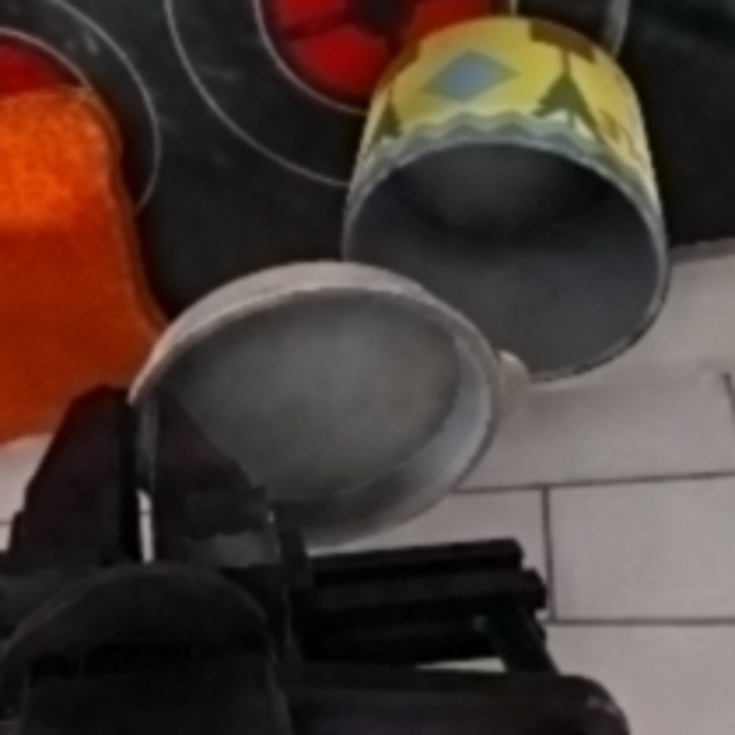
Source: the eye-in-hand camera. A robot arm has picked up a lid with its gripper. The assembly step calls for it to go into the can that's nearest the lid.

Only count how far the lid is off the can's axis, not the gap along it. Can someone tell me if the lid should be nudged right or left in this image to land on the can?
It should be nudged right.
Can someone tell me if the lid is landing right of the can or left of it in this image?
It's landing left of it.
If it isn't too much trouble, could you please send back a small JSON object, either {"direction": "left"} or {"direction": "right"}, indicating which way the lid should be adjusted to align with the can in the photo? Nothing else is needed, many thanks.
{"direction": "right"}
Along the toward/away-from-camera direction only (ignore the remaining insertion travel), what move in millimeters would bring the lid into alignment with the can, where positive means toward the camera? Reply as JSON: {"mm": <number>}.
{"mm": 3}
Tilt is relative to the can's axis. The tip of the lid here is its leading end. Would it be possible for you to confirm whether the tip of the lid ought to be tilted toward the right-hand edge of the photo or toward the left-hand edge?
It ought to be tilted toward the right-hand edge.
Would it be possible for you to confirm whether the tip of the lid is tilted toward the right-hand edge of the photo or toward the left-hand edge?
It is tilted toward the left-hand edge.
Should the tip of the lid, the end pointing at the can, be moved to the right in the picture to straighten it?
Yes
